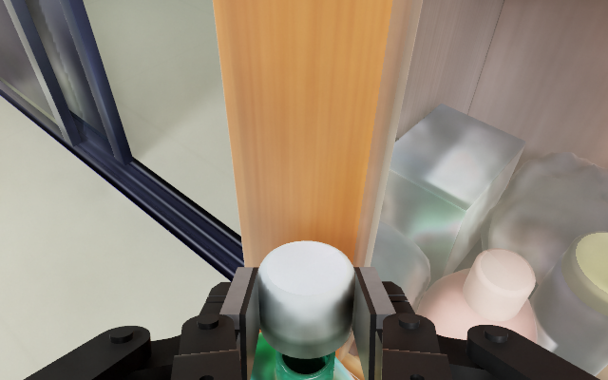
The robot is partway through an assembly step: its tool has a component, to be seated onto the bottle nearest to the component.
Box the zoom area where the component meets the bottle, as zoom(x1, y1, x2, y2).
zoom(190, 190, 380, 380)
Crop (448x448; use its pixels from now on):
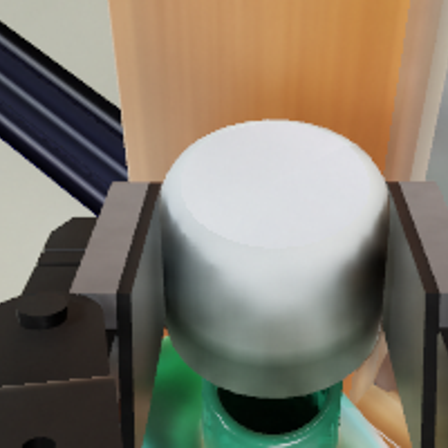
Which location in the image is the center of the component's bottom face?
(273,309)
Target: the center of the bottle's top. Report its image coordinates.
(272,378)
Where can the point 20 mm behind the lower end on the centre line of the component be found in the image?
(274,203)
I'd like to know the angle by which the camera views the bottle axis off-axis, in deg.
26°
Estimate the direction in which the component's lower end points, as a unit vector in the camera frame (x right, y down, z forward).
[-0.01, 0.85, 0.52]
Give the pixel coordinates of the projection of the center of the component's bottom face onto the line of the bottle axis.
(275,309)
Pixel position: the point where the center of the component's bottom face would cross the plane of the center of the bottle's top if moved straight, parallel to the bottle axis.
(270,377)
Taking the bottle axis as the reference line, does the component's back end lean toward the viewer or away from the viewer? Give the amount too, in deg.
away, 14°
